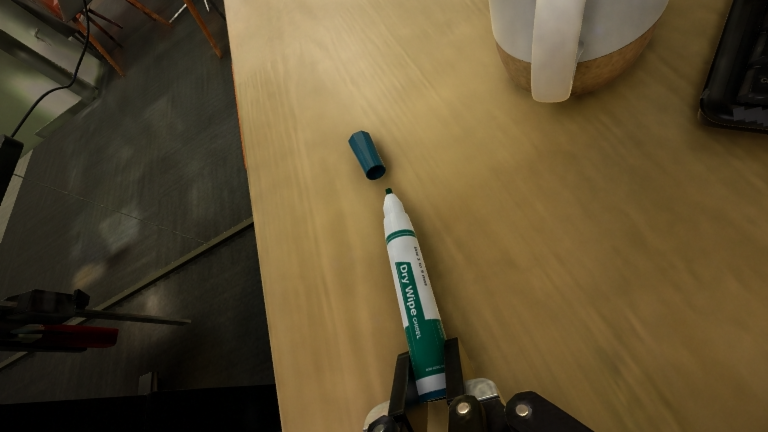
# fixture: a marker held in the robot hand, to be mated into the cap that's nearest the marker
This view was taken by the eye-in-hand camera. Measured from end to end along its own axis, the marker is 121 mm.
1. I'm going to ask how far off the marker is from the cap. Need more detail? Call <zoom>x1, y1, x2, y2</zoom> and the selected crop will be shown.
<zoom>340, 140, 440, 240</zoom>
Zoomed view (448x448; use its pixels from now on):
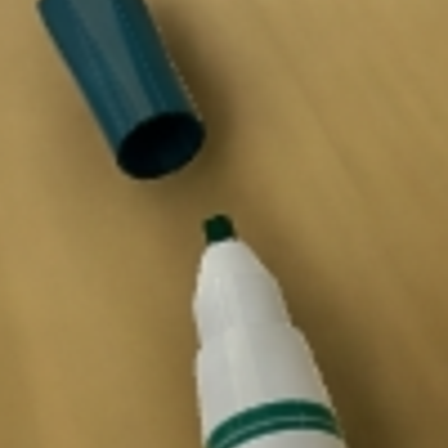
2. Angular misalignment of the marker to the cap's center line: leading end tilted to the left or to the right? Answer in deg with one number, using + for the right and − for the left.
10.5
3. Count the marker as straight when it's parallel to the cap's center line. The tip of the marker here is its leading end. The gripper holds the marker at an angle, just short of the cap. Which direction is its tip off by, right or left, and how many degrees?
Right, 10.5 degrees
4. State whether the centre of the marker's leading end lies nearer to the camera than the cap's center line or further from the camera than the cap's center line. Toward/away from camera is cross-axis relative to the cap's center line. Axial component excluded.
Nearer
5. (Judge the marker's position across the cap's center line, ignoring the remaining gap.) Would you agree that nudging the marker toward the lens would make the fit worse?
Yes
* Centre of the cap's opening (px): (161, 145)
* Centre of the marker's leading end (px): (217, 216)
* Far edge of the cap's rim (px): (173, 169)
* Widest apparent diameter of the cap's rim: 86 px
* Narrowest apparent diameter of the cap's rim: 55 px
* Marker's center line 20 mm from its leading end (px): (246, 329)
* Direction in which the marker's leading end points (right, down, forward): [-0.19, -0.81, 0.55]
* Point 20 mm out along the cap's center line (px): (209, 241)
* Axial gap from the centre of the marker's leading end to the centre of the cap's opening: 18.2 mm
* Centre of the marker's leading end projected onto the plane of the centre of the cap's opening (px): (172, 128)
